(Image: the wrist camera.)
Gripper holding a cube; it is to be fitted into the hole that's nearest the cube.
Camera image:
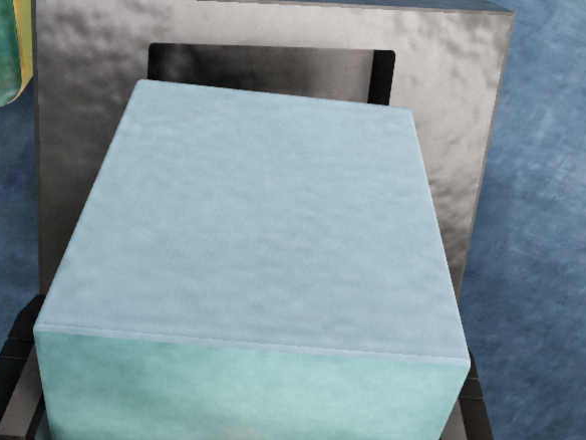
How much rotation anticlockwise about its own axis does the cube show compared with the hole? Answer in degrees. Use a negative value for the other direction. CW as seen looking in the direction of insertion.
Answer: 0

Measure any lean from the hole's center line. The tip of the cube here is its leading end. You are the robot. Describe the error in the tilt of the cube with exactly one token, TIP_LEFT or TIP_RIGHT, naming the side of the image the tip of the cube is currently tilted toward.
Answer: TIP_RIGHT

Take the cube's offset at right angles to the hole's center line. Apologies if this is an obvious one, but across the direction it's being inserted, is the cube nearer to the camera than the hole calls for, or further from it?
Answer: nearer

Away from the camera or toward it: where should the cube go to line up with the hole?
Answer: Away from it

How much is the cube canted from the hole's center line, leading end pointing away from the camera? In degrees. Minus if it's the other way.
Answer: -10

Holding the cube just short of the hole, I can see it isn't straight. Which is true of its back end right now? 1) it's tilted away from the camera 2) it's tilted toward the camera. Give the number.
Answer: 1

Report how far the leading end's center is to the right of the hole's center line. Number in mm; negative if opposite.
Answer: -4.3

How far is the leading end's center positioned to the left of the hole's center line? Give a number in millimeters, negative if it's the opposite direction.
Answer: +4.3

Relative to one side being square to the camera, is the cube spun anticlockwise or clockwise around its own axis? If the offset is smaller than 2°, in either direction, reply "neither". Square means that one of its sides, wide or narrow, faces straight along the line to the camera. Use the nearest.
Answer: neither

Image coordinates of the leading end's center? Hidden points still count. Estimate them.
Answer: [262, 193]

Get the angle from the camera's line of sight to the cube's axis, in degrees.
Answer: 44

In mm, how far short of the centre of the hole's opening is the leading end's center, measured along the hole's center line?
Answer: 20.0 mm

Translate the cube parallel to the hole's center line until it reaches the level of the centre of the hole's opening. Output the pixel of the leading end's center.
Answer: [252, 161]

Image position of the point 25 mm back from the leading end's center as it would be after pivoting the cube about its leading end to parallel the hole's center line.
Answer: [278, 244]
